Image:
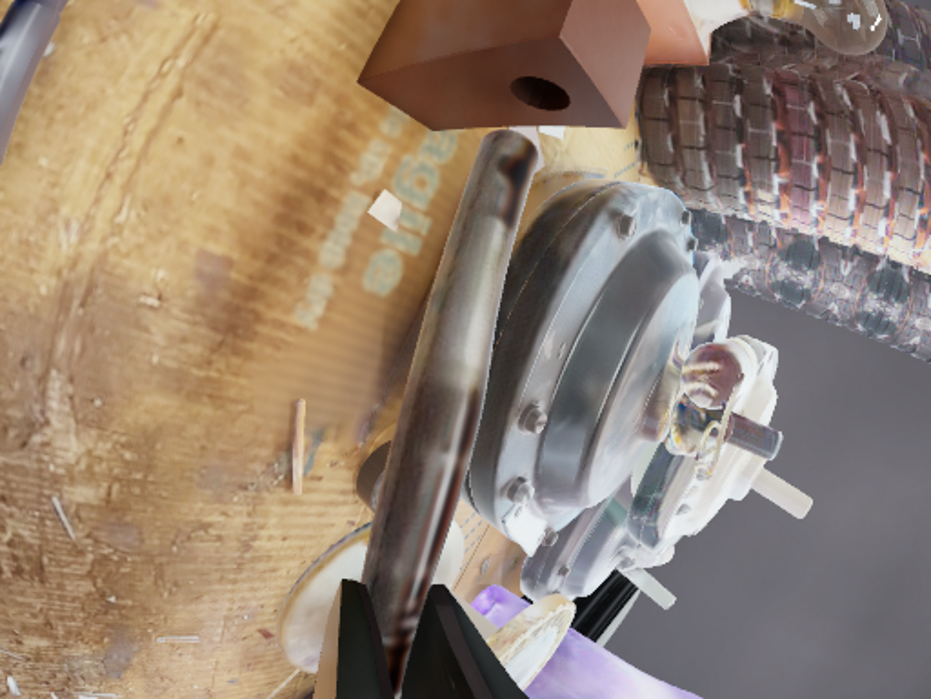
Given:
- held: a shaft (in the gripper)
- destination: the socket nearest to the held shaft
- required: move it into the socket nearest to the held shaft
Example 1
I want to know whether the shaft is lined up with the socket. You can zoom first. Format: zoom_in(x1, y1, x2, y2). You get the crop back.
zoom_in(310, 0, 690, 380)
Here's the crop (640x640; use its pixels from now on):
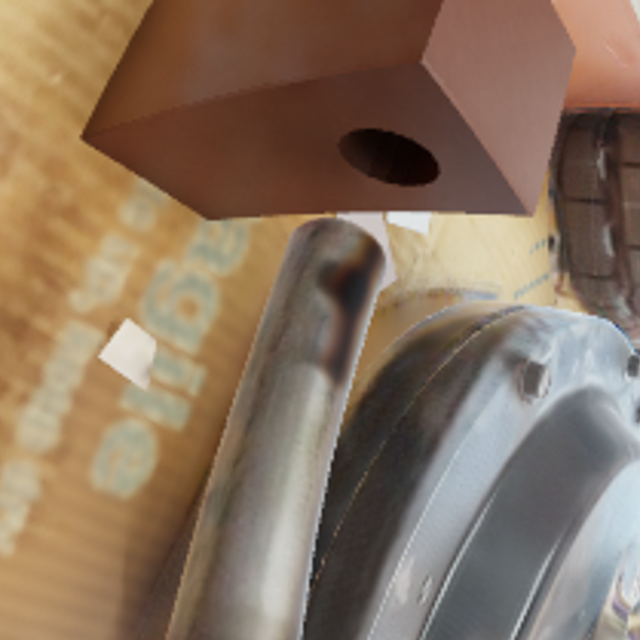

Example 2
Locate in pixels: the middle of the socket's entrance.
(388, 158)

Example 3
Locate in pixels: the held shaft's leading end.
(339, 240)

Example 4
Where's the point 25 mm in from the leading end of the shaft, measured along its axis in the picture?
(300, 391)

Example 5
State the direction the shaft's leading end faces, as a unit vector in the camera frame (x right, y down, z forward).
[0.24, -0.96, 0.18]

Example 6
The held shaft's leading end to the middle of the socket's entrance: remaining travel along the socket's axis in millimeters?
16 mm

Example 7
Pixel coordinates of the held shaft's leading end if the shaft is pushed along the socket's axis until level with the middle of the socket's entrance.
(372, 151)

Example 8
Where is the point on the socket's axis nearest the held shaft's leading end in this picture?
(356, 247)

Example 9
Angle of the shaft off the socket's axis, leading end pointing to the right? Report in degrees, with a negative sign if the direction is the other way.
-4

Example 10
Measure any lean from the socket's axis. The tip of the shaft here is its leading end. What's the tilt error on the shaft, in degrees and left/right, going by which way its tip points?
4° left

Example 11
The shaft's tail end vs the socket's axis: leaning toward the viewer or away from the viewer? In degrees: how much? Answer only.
16° toward

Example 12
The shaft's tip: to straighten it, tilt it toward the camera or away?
Toward, by 16°.

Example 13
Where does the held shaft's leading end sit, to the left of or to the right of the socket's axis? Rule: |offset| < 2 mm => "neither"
Left

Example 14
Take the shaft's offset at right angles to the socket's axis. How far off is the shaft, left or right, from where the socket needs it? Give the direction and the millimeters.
3 mm left
